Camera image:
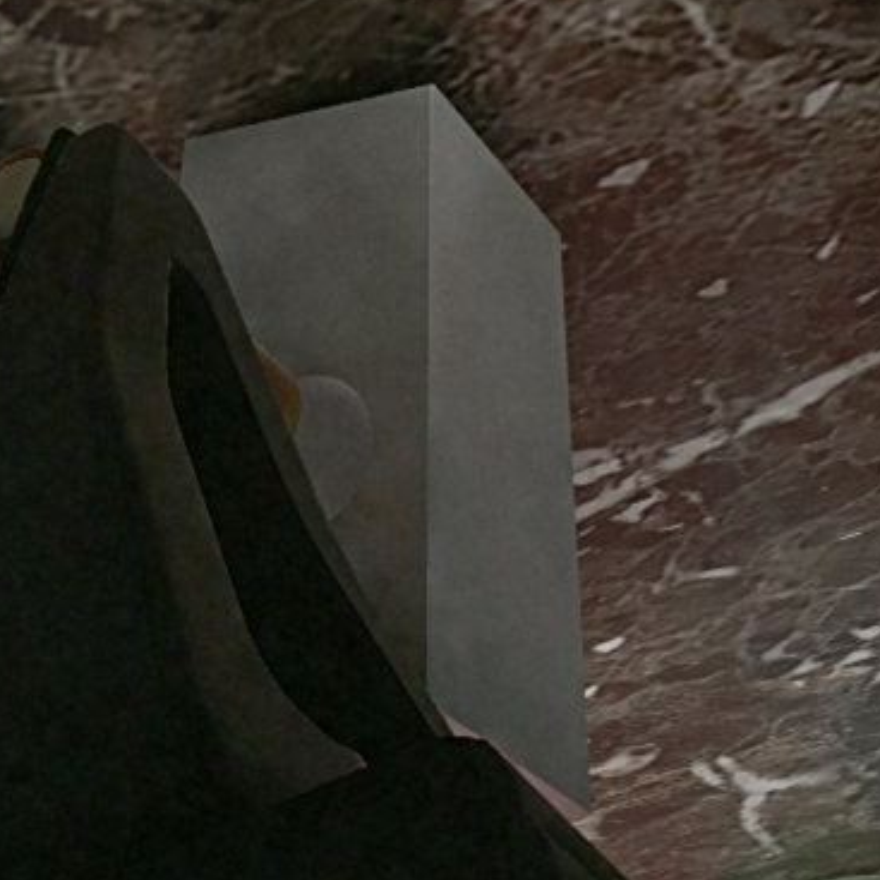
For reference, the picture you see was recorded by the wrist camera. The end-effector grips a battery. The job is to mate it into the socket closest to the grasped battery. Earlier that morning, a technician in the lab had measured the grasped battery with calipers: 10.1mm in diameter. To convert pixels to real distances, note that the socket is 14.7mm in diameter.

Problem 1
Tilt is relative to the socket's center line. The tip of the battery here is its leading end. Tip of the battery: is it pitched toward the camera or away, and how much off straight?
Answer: Toward, 3°
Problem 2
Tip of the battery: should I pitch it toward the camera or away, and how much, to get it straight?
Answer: Away, 3°
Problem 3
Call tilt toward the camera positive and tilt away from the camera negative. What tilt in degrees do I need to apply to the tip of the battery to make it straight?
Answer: -3°
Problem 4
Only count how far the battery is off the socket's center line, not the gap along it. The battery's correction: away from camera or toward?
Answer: Toward the camera.
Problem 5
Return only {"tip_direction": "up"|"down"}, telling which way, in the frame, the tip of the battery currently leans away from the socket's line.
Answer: {"tip_direction": "down"}
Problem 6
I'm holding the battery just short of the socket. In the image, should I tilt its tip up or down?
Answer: Up
